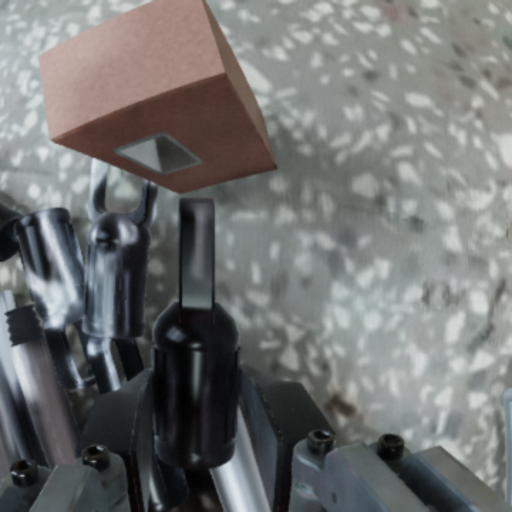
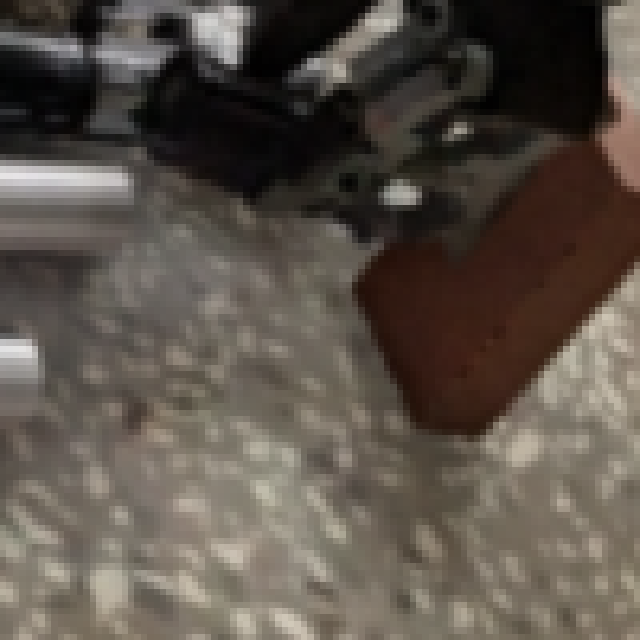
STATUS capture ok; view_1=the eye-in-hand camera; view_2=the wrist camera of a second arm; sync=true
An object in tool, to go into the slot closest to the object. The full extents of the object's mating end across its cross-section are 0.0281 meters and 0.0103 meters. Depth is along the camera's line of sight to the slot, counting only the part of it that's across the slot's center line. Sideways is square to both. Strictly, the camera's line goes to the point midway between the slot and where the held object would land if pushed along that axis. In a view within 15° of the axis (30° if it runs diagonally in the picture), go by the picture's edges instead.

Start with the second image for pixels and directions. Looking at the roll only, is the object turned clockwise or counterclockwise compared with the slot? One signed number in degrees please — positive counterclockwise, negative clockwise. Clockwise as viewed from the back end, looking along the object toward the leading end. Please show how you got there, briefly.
Across its leading end, its midline runs from (442, 194) to (446, 232)
Matched to the slot, that would run from (439, 197) to (449, 228)
So it's rolled about 18° clockwise
=> -18

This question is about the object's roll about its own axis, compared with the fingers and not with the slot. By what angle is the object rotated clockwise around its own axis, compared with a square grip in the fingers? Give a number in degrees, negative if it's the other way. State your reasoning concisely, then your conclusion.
Across its leading end, its midline runs from (442, 194) to (446, 232)
Square in the fingers, that would run from (443, 193) to (445, 232)
So it's rolled about 2° counterclockwise
=> -2

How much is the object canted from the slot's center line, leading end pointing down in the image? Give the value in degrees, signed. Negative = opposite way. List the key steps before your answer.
Leading end at (444, 213)
50 mm back along its center line: (284, 143)
If it were straight, that would be at (303, 180)
The difference has a component of 31.8 px up in the image
At about 4.45 px/mm, that's 31.8 / 4.45 = 7.1 mm
Its back end leans asin(7.1 / 50) = 8° that way, so its leading end points down in the image
=> 8

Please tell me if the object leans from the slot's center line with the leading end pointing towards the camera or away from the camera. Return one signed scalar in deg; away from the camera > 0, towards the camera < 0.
-11
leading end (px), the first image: (196, 200)
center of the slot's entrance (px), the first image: (162, 156)
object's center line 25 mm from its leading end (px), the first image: (194, 281)
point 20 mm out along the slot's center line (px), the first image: (175, 218)
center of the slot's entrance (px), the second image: (482, 192)
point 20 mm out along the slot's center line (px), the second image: (429, 178)
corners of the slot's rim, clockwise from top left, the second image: (504, 126), (529, 171), (459, 256), (436, 212)
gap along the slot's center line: 15.5 mm
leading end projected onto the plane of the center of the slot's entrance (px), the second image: (484, 223)
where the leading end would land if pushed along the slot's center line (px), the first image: (185, 153)
